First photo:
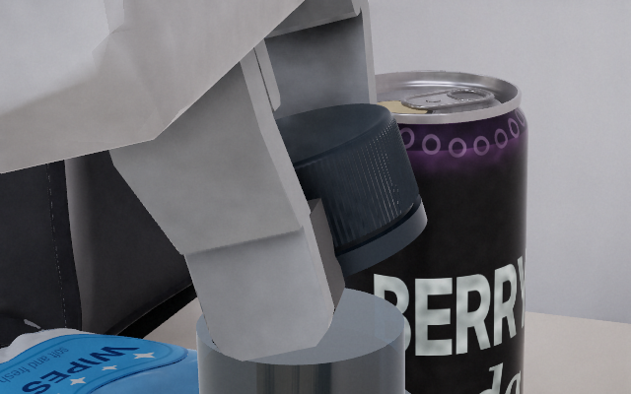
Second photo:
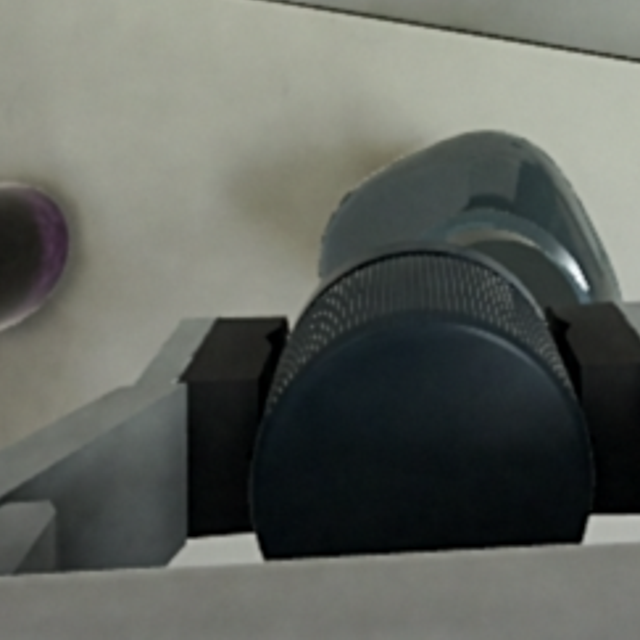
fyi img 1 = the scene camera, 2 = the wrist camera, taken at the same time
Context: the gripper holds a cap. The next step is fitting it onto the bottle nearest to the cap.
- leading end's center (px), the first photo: x=311, y=250
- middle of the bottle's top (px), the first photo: x=300, y=322
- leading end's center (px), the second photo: x=419, y=377
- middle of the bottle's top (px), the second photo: x=502, y=352
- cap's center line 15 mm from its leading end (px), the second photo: x=423, y=465
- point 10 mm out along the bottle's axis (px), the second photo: x=514, y=376
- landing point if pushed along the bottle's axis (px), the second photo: x=418, y=360
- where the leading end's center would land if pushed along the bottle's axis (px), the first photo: x=312, y=292
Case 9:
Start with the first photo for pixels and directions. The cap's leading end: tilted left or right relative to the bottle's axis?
right
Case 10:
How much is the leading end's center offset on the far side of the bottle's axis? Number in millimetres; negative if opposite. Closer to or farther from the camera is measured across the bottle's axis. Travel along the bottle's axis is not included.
+13
